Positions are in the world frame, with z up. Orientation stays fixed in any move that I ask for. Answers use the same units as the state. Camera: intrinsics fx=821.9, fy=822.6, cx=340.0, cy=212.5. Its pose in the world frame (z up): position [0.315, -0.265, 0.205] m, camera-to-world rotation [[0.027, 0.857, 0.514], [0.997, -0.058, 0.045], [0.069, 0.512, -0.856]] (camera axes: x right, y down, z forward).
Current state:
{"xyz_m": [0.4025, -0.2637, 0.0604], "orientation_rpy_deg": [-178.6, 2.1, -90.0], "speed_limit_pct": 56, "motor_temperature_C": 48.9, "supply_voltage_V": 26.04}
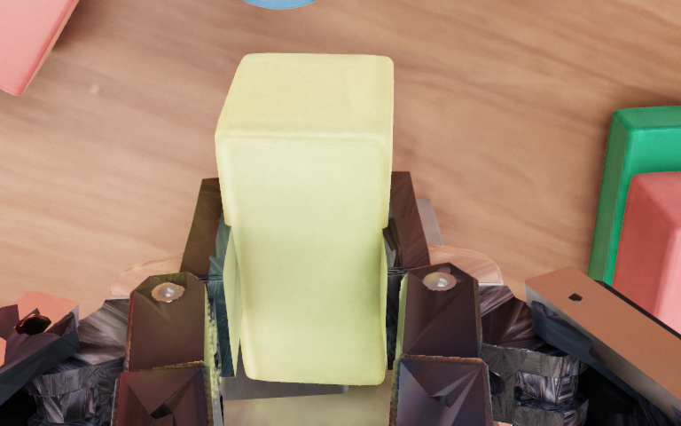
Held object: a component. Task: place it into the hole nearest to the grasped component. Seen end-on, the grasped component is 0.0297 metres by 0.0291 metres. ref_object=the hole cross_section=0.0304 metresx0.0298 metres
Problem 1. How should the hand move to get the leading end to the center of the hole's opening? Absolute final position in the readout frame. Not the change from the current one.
[0.4062, -0.2734, 0.0601]
